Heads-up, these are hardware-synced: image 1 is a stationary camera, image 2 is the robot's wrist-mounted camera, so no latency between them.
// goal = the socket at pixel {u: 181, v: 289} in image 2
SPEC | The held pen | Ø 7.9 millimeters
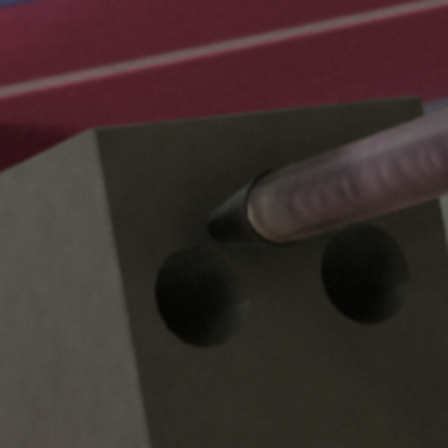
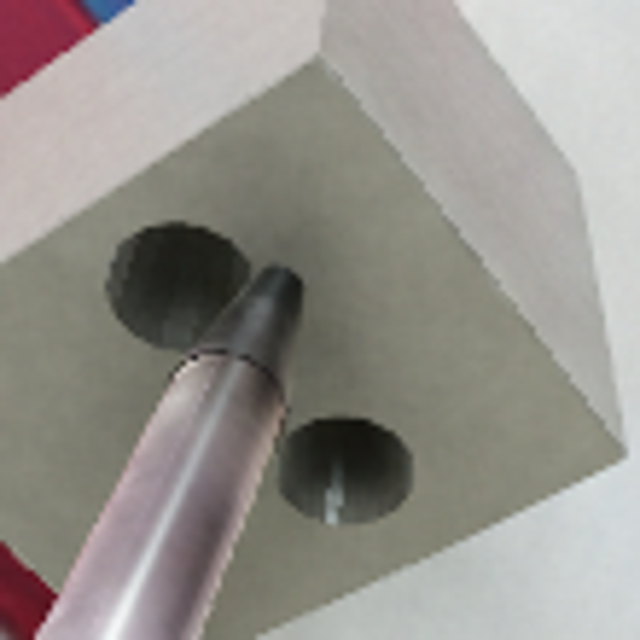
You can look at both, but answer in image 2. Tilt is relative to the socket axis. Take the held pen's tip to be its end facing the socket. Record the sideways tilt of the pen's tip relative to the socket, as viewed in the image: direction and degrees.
Right, 8°
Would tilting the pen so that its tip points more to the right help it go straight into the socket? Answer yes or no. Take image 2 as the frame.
no
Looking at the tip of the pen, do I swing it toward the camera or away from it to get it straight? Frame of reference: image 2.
Toward
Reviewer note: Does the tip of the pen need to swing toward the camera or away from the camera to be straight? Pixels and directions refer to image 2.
The tip needs to swing 3° toward the camera.
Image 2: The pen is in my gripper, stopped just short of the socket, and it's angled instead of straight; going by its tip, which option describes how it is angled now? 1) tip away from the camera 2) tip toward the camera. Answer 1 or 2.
1
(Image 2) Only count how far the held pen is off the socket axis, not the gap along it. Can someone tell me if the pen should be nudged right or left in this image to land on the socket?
It should be nudged left.
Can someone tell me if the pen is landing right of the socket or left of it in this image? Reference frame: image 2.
It's landing right of it.
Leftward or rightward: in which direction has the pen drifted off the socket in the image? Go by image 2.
Rightward
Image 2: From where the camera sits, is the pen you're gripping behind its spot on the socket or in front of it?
In front
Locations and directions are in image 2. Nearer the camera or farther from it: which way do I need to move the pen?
Farther from it.
